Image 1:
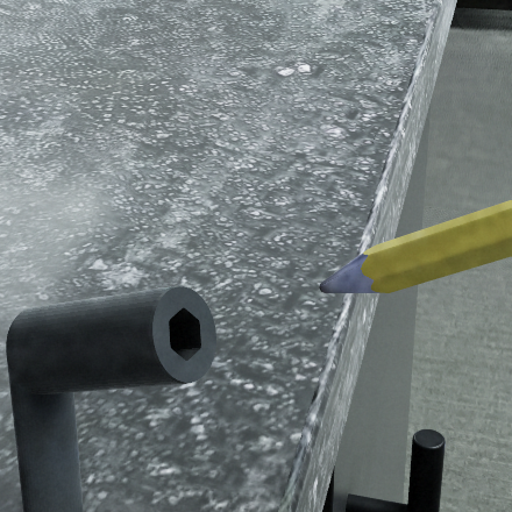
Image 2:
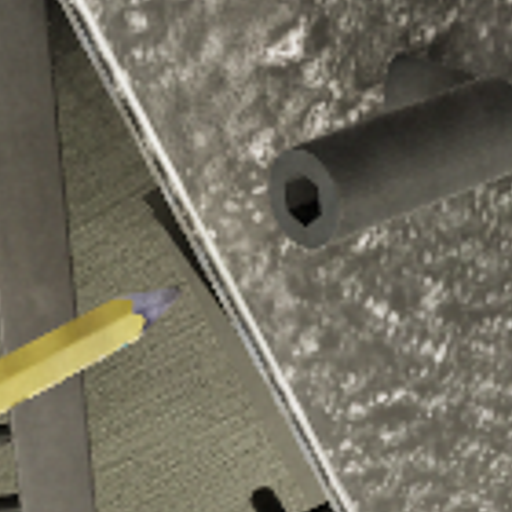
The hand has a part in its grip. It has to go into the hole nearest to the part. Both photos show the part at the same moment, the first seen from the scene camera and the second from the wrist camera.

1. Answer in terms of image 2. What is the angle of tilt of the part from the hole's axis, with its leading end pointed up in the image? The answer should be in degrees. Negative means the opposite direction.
+6

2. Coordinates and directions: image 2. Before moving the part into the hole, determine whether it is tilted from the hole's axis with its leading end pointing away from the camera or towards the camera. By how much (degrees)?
Away, 6°

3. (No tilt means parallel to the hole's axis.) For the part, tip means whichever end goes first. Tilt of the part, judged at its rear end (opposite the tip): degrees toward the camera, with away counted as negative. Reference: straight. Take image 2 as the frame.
6°
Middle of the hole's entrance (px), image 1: (185, 334)
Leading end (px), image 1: (321, 288)
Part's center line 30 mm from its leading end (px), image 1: (490, 234)
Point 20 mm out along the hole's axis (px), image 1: (280, 323)
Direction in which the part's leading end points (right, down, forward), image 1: [-0.67, 0.31, 0.68]
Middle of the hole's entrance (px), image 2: (302, 199)
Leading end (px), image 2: (178, 290)
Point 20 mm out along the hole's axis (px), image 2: (193, 240)
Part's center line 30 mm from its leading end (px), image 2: (24, 373)
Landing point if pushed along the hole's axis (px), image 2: (317, 237)
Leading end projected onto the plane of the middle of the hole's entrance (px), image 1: (198, 304)

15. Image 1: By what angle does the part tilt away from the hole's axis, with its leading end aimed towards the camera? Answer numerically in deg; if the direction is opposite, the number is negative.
0
